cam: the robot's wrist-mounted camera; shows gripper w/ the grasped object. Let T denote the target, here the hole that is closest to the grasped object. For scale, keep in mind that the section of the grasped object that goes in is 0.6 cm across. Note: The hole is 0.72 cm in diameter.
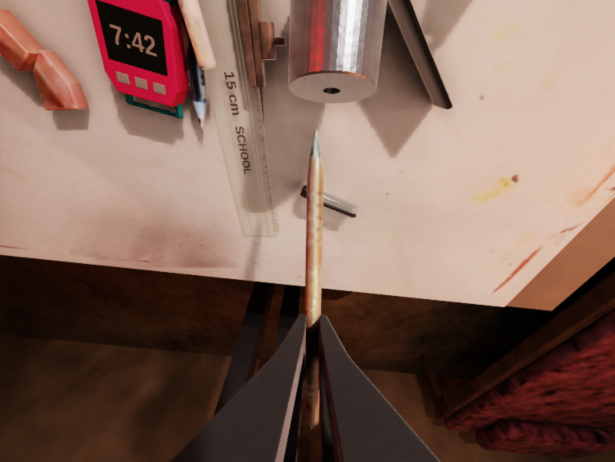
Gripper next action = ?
Tilt the grasped object's rear end 2.3 degrees left and 12.3 degrees to the far side, pivoting on its leading end. Move the grasped object 5.5 mm right and 0.5 mm to the far side. Then push it straight in.

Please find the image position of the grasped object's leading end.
(316, 129)

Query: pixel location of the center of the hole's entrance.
(331, 90)

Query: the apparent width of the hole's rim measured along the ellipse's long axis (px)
17

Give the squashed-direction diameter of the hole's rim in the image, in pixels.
6

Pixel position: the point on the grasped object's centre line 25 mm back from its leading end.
(314, 187)

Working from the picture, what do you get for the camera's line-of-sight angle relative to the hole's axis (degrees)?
73.2

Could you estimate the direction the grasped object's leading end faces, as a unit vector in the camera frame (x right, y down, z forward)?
[0.02, -1.00, -0.07]

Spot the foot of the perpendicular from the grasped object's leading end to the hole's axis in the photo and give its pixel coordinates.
(328, 130)

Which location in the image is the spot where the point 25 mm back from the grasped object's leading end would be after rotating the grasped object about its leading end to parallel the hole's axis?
(312, 188)

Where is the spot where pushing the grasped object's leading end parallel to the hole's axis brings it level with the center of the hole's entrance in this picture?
(318, 89)
